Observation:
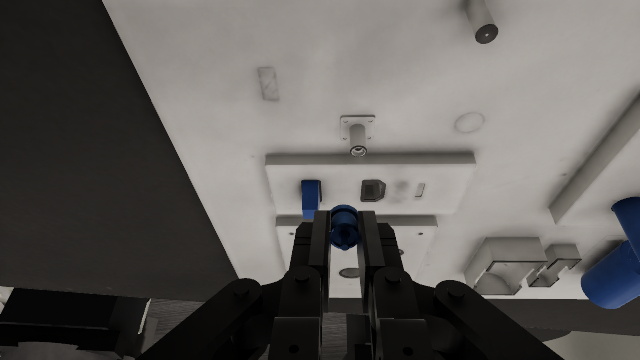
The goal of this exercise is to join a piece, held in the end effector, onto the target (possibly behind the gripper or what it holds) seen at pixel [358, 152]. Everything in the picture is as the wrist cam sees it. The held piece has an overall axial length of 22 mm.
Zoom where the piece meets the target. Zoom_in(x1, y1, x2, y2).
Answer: zoom_in(220, 110, 410, 300)
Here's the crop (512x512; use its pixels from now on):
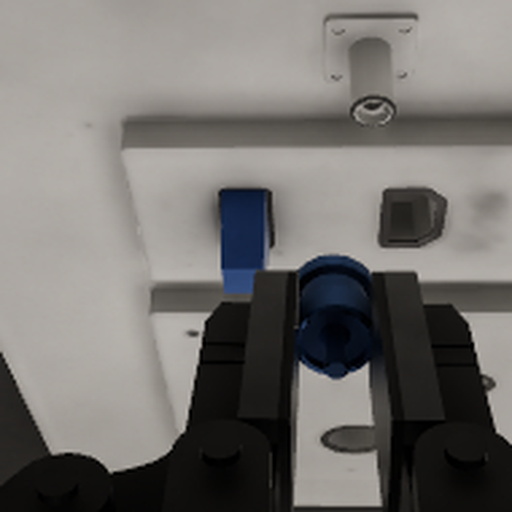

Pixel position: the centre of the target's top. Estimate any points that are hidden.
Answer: [373, 113]

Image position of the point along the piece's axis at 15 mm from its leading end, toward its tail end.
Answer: [334, 342]

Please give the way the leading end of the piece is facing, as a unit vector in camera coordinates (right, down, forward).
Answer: [0.04, -0.45, 0.89]

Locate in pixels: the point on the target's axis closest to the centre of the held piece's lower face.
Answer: [382, 273]

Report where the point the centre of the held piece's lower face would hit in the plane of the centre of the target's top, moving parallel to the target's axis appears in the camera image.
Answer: [329, 131]

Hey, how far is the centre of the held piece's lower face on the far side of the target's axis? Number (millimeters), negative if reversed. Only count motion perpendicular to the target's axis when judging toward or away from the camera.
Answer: +5

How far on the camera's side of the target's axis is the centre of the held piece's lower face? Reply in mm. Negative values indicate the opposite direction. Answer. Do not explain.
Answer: -5

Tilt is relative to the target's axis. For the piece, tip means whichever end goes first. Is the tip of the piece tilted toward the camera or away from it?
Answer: away

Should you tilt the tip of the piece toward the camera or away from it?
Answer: toward

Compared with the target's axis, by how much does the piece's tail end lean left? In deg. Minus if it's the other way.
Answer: -1
